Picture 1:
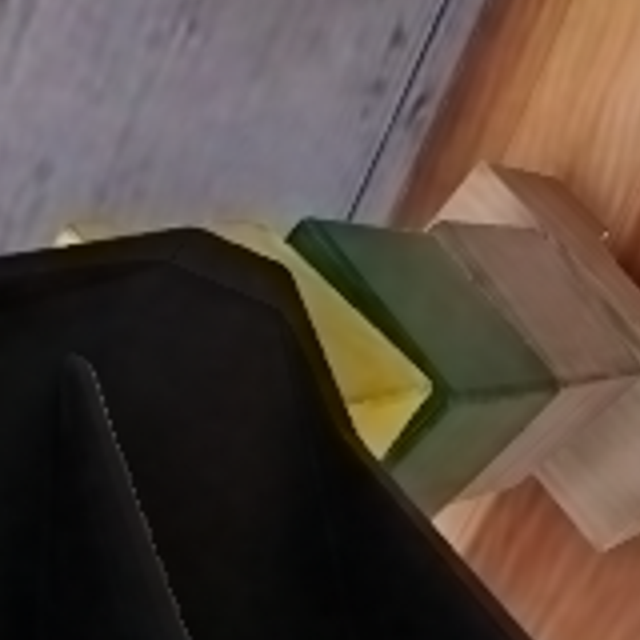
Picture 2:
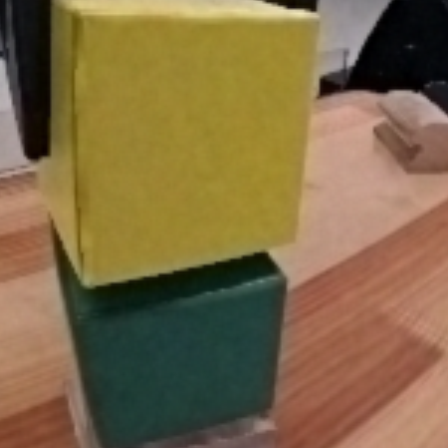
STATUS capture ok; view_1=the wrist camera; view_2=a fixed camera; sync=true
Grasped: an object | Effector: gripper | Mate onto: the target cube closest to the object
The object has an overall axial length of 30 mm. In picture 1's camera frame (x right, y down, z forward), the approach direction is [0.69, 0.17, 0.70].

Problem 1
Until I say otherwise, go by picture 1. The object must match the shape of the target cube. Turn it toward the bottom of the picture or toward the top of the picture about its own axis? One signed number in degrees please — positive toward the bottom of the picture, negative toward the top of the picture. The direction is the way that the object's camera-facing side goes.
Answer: 6.6
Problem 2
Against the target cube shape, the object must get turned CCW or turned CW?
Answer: CW
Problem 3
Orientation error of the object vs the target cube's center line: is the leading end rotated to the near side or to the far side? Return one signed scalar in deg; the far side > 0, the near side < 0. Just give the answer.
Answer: 0.3
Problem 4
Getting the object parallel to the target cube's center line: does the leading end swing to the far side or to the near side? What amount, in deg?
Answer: Near side, 0.3°
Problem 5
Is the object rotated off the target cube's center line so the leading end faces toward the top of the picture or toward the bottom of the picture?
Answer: Up
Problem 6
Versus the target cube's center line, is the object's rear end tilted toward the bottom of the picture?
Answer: Yes
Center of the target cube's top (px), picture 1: [299, 387]
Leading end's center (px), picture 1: [283, 393]
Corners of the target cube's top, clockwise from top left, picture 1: [301, 209], [454, 401], [295, 561], [172, 372]
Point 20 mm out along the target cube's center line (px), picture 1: [175, 394]
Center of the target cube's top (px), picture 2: [154, 234]
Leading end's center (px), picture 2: [155, 215]
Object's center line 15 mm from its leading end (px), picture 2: [157, 111]
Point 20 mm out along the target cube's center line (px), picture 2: [151, 100]
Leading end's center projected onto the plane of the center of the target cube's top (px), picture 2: [156, 232]
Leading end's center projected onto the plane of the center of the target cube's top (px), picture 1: [299, 392]
